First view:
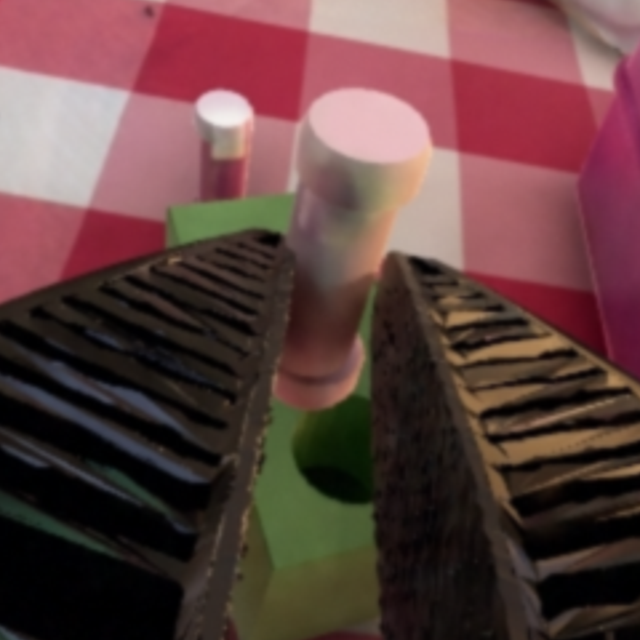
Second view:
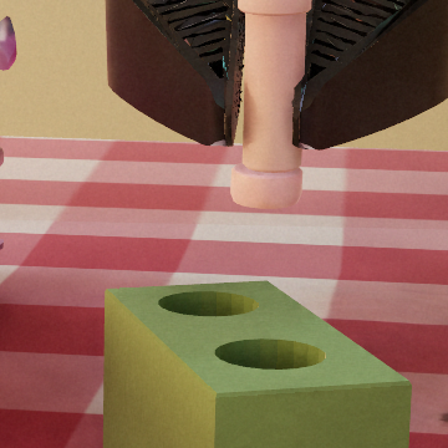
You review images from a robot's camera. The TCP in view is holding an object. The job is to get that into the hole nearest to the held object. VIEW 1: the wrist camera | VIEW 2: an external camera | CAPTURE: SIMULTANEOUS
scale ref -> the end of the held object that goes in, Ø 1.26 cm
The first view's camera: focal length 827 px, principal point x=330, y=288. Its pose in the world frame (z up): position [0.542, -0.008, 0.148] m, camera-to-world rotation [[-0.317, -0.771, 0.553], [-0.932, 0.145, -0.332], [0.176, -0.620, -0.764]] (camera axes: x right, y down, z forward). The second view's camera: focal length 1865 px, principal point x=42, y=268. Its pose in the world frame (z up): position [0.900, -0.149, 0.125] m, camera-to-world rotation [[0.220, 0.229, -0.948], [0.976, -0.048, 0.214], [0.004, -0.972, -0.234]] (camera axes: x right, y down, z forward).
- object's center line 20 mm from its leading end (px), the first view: x=335, y=266
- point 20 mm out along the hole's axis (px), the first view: x=383, y=373

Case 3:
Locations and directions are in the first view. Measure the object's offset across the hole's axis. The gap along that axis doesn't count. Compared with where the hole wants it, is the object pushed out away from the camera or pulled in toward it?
Pulled in
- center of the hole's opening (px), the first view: x=352, y=446
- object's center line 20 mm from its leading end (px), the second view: x=269, y=89

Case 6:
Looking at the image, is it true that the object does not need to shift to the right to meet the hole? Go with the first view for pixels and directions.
No

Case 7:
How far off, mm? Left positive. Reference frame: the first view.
9.1 mm

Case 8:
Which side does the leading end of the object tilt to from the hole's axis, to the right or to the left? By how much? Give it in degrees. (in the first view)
1 deg right
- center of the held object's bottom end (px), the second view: x=265, y=200
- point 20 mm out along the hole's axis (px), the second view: x=211, y=194
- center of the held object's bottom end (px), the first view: x=307, y=373
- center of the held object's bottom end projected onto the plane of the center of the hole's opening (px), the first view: x=287, y=444

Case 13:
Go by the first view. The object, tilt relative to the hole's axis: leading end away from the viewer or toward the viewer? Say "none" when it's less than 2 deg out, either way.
toward

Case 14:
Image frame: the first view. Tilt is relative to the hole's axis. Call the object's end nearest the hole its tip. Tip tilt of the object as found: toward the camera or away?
As found, the tip is tilted 3° toward the camera.
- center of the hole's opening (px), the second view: x=208, y=303
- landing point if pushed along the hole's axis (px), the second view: x=262, y=304
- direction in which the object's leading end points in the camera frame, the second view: [0.00, 0.96, 0.29]

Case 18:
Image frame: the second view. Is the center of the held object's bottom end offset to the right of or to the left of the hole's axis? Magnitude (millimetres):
9.6 mm right

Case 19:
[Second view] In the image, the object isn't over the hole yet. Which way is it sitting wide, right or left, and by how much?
Right, 9.6 mm

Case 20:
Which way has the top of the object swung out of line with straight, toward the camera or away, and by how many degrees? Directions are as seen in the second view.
Toward the camera, 3°

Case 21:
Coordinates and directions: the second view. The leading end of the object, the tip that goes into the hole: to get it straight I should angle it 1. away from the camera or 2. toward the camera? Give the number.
2
